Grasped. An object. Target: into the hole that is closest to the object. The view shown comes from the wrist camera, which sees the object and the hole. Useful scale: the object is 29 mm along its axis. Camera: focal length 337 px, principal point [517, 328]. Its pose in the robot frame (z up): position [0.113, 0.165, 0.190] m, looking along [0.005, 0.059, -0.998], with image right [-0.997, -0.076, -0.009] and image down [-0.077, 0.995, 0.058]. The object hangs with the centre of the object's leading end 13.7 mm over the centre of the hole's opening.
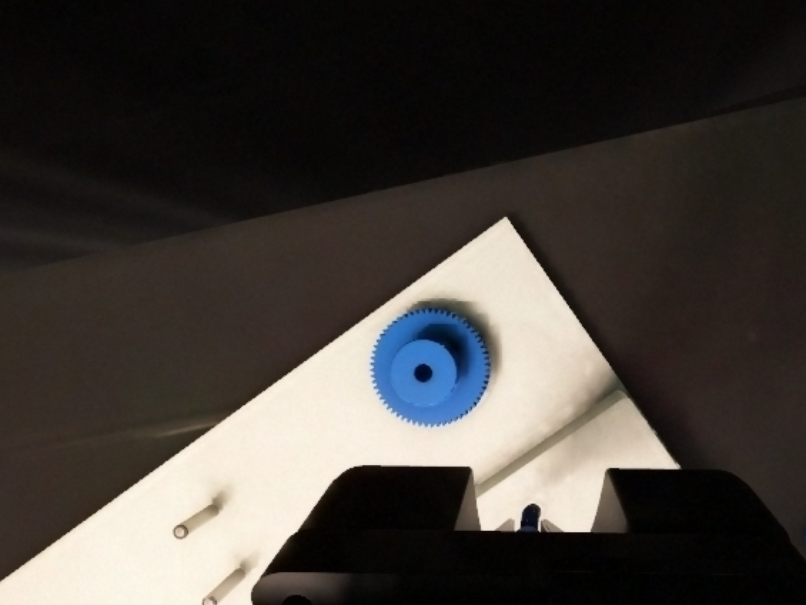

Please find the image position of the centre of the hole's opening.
[532, 512]

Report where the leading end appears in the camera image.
[530, 513]

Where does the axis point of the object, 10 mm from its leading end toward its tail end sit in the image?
[529, 526]

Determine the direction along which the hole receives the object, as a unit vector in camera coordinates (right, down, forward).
[0.01, -0.06, 1.00]

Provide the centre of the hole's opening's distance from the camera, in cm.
20.0 cm

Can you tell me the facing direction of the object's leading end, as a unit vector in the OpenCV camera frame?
[0.08, 0.00, 1.00]

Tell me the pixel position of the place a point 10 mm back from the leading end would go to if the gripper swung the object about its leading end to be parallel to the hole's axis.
[530, 527]

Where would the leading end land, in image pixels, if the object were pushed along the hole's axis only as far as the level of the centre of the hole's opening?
[529, 497]

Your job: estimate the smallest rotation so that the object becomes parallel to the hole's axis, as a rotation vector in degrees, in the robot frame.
[-3, -4, 0]

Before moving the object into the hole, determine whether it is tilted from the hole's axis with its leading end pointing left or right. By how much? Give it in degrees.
right, 3.8 degrees

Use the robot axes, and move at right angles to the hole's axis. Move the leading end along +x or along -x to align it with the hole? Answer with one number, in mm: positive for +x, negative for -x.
-2

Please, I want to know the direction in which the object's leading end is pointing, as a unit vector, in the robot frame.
[-0.07, 0.05, -1.00]

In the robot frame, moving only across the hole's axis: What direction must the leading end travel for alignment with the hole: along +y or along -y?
+y

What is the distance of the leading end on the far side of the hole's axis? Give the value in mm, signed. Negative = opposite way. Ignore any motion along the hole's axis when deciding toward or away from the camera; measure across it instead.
-8

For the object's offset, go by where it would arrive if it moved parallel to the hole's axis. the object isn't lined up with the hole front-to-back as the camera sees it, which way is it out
forward, toward the camera

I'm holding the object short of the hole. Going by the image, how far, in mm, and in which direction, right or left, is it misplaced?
1 mm, left

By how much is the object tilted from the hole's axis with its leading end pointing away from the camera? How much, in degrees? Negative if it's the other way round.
3.7
